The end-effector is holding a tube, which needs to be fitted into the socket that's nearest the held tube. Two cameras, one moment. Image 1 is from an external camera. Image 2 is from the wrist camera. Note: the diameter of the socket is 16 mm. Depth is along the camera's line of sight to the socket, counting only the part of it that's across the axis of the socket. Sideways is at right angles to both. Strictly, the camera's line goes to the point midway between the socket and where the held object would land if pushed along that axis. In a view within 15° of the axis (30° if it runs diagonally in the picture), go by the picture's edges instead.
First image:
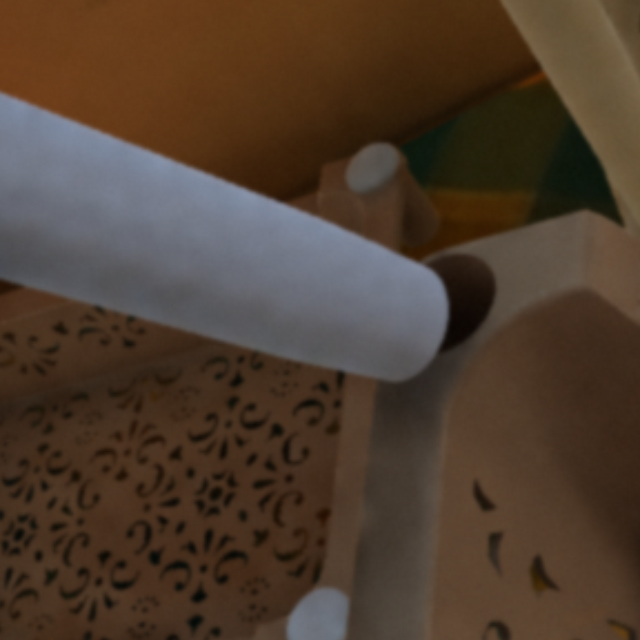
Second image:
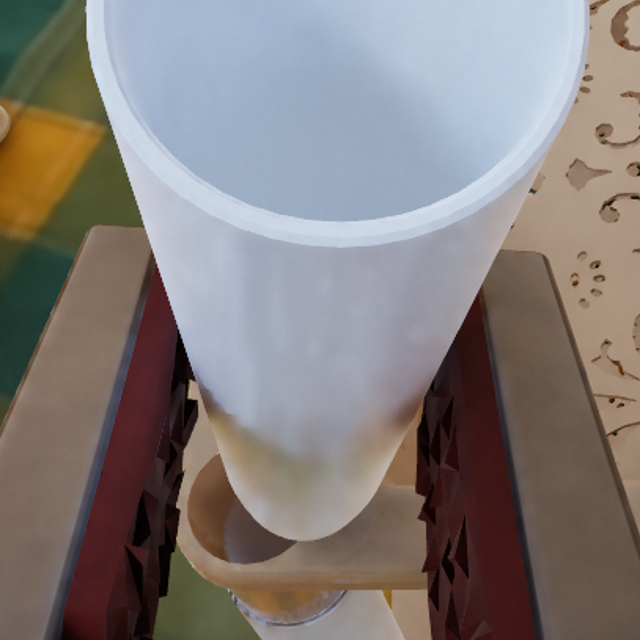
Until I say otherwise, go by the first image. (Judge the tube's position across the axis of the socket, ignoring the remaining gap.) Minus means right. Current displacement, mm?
5.0 mm
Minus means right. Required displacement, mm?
-5.0 mm
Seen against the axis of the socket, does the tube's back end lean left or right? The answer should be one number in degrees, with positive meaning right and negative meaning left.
-22
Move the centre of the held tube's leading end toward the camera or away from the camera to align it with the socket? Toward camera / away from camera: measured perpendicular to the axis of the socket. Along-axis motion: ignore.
away
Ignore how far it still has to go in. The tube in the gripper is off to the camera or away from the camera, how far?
To the camera, 6.3 mm.
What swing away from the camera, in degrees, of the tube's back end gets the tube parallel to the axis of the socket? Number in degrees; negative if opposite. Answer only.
1
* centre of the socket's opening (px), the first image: x=441, y=304
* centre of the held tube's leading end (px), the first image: x=407, y=324
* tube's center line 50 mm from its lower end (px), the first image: x=54, y=205
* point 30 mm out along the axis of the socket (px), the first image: x=324, y=165
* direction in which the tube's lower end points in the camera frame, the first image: [0.72, 0.23, 0.65]
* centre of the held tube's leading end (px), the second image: x=303, y=474
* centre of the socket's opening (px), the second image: x=252, y=500
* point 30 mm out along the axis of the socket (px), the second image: x=183, y=380
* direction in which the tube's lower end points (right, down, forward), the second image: [-0.01, 0.31, 0.95]
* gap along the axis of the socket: 7.5 mm
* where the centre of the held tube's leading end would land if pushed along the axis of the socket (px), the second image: x=316, y=501
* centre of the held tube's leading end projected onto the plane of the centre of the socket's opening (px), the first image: x=434, y=354
